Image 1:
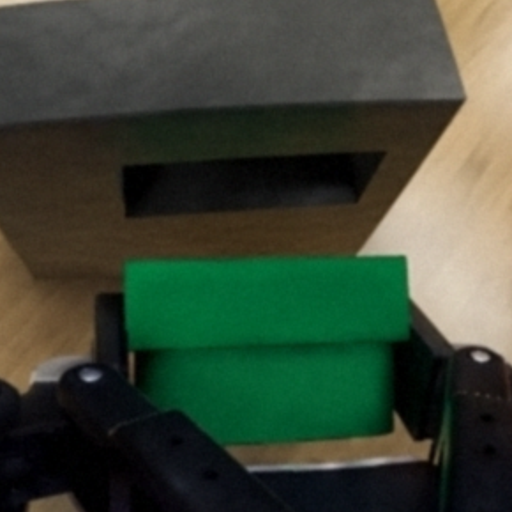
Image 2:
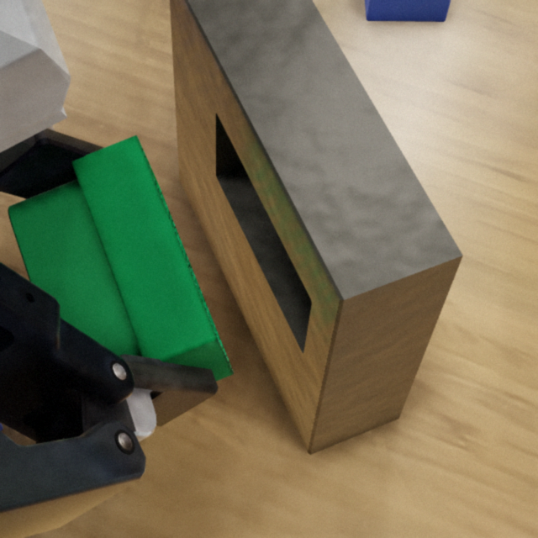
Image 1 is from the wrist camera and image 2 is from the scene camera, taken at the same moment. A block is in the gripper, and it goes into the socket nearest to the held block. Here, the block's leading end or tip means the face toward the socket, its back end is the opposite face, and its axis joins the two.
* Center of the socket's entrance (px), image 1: [249, 186]
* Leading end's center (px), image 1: [259, 267]
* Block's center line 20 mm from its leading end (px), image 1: [262, 352]
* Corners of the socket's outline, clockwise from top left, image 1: [115, 166], [388, 150], [356, 203], [125, 218]
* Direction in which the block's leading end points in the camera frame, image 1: [-0.02, -0.99, 0.13]
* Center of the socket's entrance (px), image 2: [259, 233]
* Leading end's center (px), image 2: [185, 254]
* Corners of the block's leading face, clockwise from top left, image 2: [136, 133], [159, 185], [234, 374], [217, 337]
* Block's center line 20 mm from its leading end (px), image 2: [116, 282]
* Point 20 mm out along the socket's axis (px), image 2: [191, 257]
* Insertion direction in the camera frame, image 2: [0.92, -0.33, 0.23]
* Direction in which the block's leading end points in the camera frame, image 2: [0.93, -0.38, 0.05]
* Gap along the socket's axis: 22 mm
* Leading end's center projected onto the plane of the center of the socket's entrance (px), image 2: [259, 229]
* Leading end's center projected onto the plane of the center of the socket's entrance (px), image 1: [248, 182]
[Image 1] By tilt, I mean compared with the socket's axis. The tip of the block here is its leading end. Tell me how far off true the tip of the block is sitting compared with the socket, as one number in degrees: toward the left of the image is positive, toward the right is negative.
-4°
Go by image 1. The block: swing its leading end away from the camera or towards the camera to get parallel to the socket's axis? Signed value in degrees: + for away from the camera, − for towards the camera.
10
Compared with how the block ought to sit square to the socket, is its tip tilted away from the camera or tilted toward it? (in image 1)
Toward it
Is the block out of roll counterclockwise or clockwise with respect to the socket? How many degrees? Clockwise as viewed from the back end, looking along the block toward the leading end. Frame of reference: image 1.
3° clockwise
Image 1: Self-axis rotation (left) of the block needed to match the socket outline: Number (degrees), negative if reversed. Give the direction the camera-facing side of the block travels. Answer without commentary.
3
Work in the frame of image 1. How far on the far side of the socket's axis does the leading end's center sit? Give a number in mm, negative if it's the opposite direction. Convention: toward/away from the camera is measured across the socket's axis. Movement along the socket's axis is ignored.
-2
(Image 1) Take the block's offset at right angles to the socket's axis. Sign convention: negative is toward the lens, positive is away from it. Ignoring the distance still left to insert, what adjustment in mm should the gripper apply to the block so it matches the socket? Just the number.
2
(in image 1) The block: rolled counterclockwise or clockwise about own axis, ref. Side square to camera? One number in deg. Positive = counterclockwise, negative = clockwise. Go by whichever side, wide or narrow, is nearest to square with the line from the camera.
-10
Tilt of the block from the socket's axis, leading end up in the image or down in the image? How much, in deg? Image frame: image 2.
3° up
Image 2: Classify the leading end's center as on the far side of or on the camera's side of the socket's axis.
Camera's side
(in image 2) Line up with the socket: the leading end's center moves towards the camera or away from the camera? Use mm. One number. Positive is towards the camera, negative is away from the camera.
-2
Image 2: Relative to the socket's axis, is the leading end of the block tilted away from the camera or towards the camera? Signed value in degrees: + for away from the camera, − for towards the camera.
-10
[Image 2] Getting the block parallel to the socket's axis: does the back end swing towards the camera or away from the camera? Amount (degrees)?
10° towards
